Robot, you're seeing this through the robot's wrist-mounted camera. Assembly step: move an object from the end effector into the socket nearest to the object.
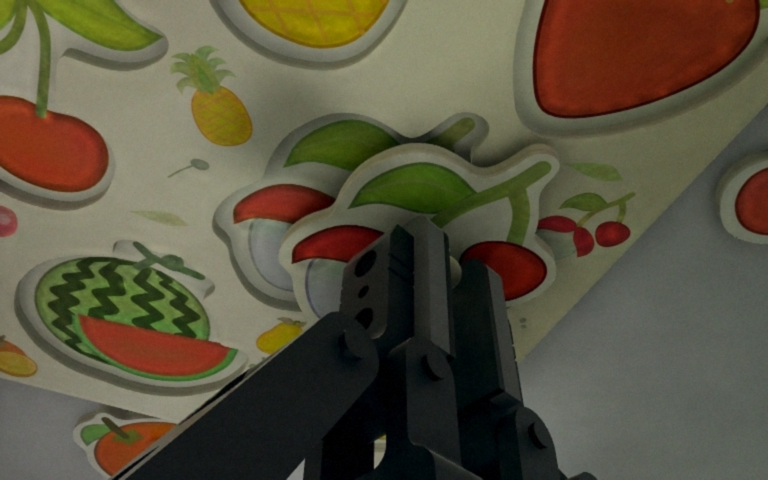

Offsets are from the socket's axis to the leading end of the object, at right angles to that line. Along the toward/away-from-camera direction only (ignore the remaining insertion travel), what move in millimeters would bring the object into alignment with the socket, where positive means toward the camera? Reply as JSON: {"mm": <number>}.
{"mm": 4}
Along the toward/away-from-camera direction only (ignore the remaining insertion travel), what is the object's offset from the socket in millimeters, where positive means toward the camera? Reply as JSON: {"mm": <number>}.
{"mm": -4}
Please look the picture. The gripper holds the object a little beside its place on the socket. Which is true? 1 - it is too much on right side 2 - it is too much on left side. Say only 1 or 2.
1
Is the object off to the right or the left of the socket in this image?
The right
